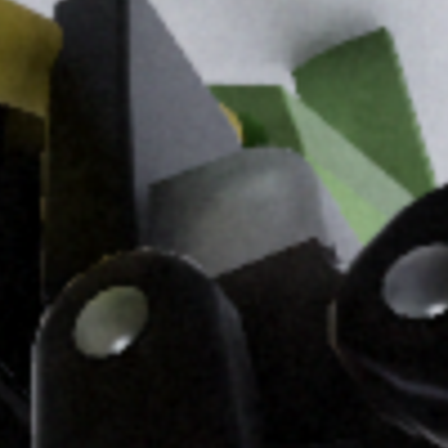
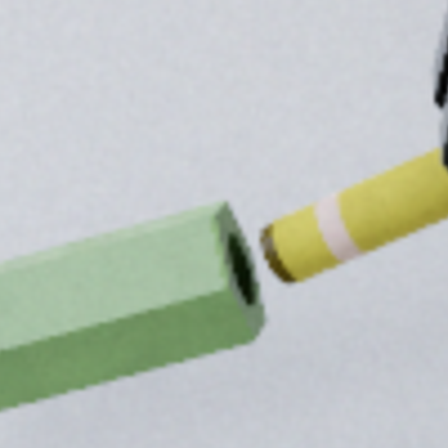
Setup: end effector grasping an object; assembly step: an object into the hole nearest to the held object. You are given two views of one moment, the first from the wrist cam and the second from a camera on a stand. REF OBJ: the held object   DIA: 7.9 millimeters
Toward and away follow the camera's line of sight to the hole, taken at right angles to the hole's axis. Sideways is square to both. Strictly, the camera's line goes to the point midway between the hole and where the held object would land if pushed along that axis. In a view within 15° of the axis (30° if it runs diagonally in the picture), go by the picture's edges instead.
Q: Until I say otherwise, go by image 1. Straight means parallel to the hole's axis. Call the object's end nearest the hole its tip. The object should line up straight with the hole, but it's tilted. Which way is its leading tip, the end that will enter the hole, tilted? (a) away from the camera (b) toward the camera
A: a

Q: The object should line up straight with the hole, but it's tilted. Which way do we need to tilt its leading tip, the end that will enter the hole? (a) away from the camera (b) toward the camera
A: b

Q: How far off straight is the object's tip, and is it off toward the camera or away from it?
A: 11.8°, away from the camera

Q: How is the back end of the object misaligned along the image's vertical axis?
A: Tilted down

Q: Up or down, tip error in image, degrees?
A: Up 4.4°
